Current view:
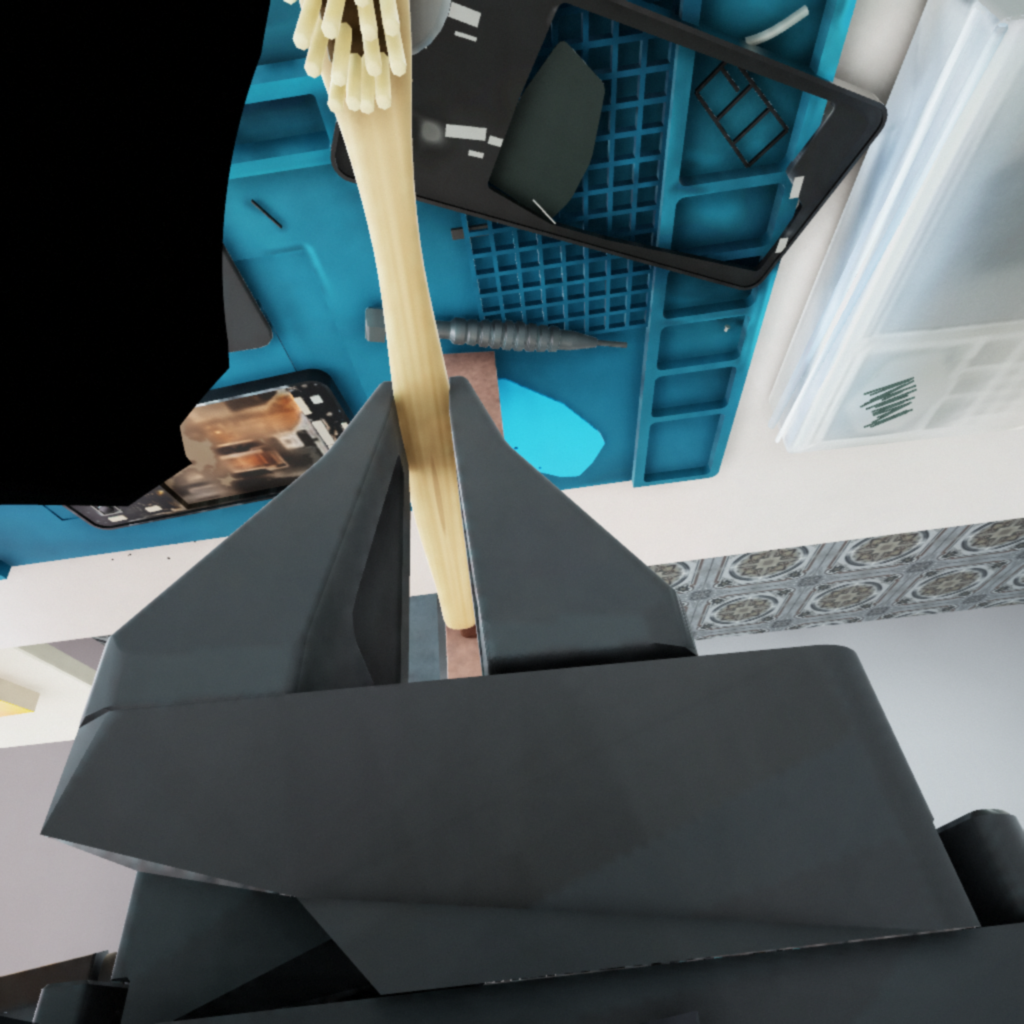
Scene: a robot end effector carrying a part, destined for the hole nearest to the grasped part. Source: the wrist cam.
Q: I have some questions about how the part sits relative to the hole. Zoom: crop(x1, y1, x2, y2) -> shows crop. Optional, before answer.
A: crop(400, 560, 530, 690)
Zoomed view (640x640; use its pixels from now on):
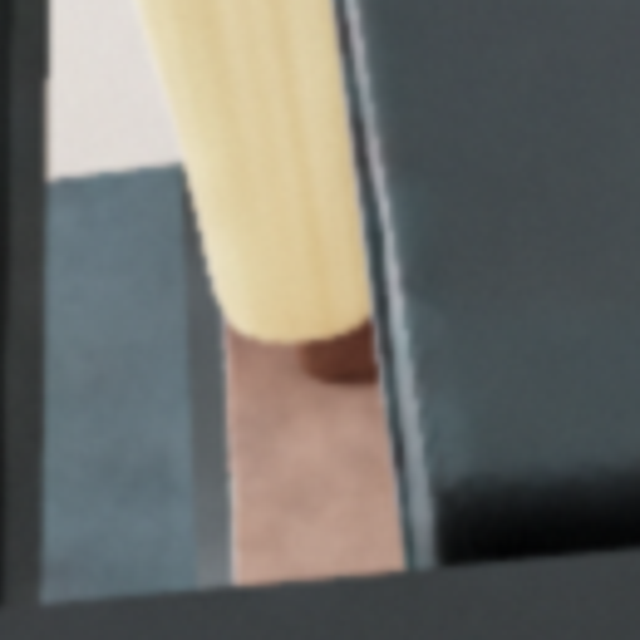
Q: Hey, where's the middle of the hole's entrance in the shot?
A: [394, 327]
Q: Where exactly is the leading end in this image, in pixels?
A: [304, 324]
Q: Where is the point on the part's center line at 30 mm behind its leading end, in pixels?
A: [268, 109]
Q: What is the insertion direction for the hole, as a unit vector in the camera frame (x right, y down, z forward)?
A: [-0.01, 0.55, 0.84]
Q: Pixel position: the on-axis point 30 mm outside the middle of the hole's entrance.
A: [378, 123]
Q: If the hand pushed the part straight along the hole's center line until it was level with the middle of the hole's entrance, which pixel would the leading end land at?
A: [309, 364]
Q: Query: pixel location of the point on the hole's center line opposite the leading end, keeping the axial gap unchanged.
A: [391, 286]
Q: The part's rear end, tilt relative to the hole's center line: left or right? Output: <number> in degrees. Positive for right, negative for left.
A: -0.7
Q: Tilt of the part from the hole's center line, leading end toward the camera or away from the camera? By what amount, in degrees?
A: toward, 0.5°
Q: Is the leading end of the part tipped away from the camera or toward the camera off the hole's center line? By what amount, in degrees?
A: toward, 0.5°
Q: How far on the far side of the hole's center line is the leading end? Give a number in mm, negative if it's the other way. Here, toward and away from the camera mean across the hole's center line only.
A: -1.9
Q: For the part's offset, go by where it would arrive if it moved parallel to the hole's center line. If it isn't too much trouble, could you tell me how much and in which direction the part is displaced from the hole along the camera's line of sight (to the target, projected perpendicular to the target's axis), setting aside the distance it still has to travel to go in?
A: 1.9 mm toward the camera
